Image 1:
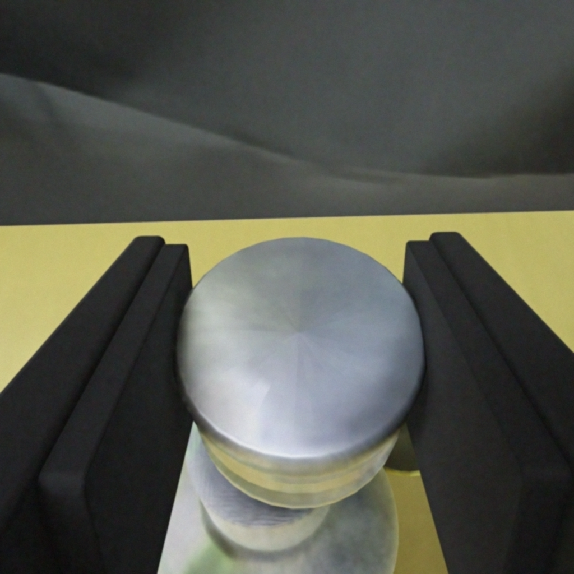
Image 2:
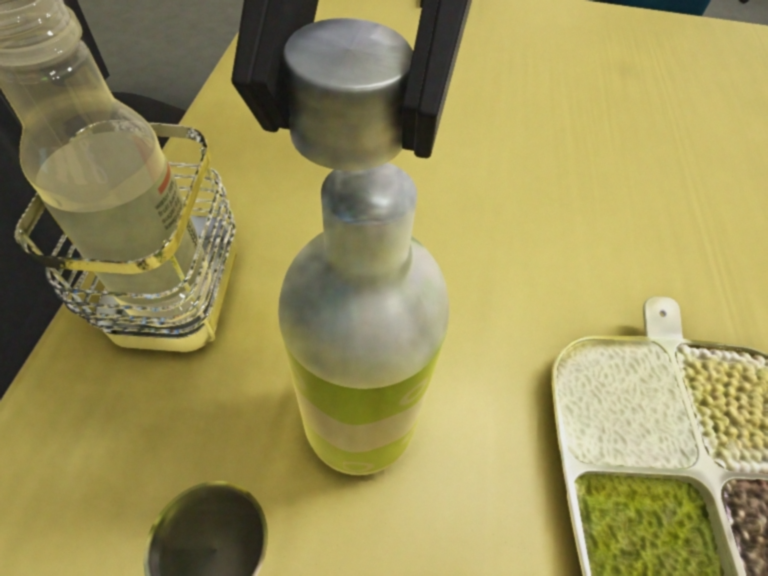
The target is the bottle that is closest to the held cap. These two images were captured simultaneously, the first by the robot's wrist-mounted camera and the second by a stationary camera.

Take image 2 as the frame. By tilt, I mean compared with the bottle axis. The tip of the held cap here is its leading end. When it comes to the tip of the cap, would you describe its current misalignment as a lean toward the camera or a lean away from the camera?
Toward
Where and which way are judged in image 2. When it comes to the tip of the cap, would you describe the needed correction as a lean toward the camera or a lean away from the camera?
Away
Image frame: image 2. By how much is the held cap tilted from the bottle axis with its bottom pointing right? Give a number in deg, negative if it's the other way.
-0.6
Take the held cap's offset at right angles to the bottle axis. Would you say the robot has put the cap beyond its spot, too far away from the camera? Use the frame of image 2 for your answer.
Yes
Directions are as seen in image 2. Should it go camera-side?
Yes.
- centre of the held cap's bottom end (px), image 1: (298, 404)
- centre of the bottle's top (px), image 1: (263, 443)
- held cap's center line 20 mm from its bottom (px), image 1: (299, 342)
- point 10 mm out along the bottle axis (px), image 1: (260, 422)
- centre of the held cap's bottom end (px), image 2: (348, 135)
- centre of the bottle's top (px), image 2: (369, 192)
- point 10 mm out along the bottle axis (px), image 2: (370, 165)
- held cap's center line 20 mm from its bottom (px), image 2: (349, 59)
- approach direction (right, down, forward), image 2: [-0.05, 0.56, 0.83]
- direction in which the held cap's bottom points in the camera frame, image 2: [-0.06, 0.58, 0.81]
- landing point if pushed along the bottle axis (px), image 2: (349, 187)
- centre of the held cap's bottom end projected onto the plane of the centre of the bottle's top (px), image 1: (297, 445)
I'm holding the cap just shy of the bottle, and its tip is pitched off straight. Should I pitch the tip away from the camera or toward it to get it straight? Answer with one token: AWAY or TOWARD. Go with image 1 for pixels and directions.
TOWARD
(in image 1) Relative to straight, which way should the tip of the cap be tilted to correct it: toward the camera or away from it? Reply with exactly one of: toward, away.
toward
